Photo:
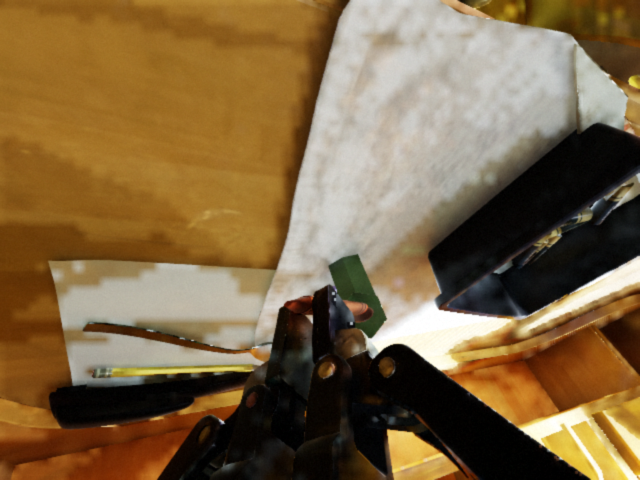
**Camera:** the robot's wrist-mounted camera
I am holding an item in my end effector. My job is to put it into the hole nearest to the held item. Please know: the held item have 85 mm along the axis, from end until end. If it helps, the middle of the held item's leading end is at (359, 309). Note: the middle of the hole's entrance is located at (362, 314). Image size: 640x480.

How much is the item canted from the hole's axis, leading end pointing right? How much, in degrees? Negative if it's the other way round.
16
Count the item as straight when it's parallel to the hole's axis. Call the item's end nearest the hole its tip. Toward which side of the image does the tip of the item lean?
Right
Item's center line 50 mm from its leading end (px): (325, 306)
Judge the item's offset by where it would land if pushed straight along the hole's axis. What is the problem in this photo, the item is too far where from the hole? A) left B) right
A
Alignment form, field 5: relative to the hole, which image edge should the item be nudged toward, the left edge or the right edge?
Right edge
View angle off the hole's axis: 2 degrees
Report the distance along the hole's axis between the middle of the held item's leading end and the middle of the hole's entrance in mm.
Hard to tell when looking along the axis: probably 0 to 17 mm. A look from the side would help.
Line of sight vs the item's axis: 19 degrees
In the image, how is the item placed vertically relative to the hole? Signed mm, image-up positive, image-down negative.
+3.5 mm
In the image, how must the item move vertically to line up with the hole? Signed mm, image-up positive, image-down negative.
-3.5 mm
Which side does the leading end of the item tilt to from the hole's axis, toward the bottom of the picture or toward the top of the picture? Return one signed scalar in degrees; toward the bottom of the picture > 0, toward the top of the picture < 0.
1
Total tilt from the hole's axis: 16 degrees
